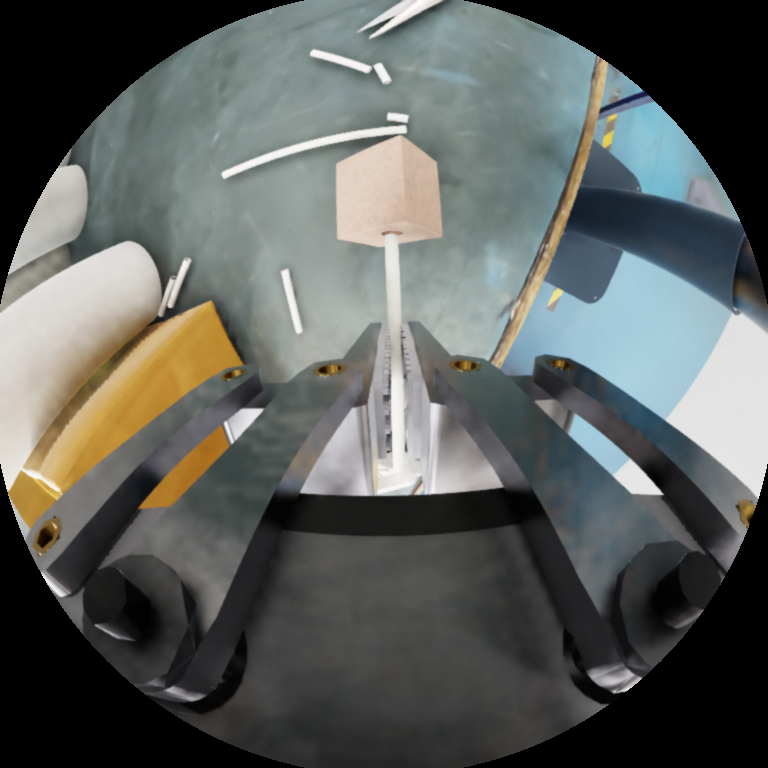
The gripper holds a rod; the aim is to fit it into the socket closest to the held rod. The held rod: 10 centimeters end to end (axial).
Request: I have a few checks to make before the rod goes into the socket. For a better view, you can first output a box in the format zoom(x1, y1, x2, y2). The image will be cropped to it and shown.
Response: zoom(340, 190, 440, 290)
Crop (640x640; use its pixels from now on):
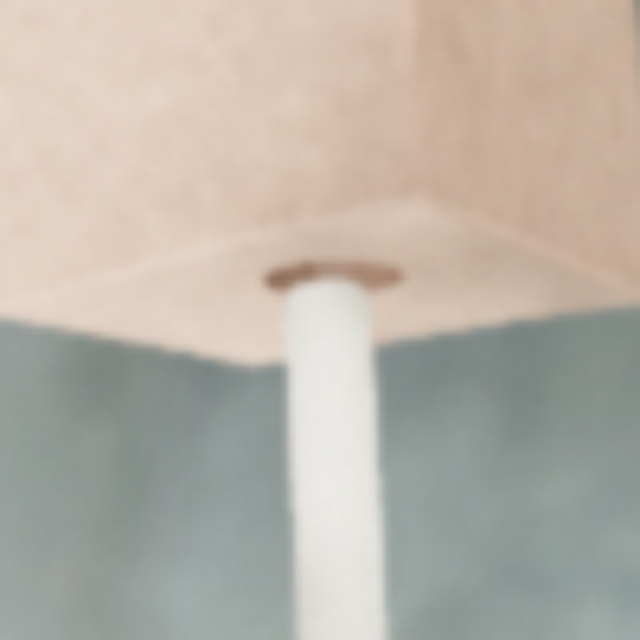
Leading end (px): (326, 293)
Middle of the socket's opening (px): (333, 279)
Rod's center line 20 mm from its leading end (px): (340, 593)
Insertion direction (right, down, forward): [-0.04, -0.96, -0.29]
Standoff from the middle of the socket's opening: 2.6 mm
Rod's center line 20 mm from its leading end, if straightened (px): (338, 597)
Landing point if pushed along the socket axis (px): (325, 255)
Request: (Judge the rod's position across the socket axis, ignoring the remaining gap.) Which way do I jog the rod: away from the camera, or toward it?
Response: away
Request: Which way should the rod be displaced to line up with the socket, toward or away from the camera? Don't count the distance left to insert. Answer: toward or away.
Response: away
